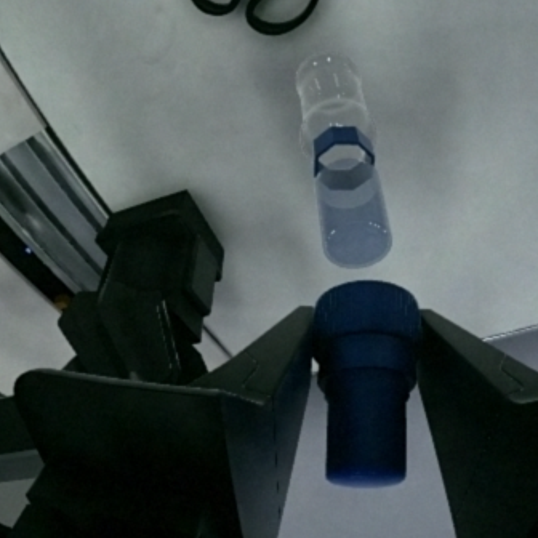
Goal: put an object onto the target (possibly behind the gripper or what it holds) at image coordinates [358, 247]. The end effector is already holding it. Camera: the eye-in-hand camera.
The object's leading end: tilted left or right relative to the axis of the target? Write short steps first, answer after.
Leading end at [366, 311]
30 mm back along its center line: [366, 418]
If it were straight, that would be at [381, 418]
The difference has a component of 14.5 px left
At about 4.36 px/mm, that's 14.5 / 4.36 = 3.3 mm
Its tail end leans asin(3.3 / 30) = 6° that way, so its leading end points right
So: Right
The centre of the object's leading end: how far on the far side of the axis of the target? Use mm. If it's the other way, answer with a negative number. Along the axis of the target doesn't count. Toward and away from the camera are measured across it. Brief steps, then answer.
Leading end at [366, 311], target at [358, 247]
Gap along the axis ≈ 19.3 mm
Pushed straight on, it lands at [358, 257]
Its miss has a component of 10.1 px farther from the camera
Scale that way ≈ 2.29 px/mm
Offset = 10.1 / 2.29 = 4.4 mm
So: 4.4
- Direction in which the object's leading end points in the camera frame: [0.07, -0.76, 0.65]
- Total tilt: 6°
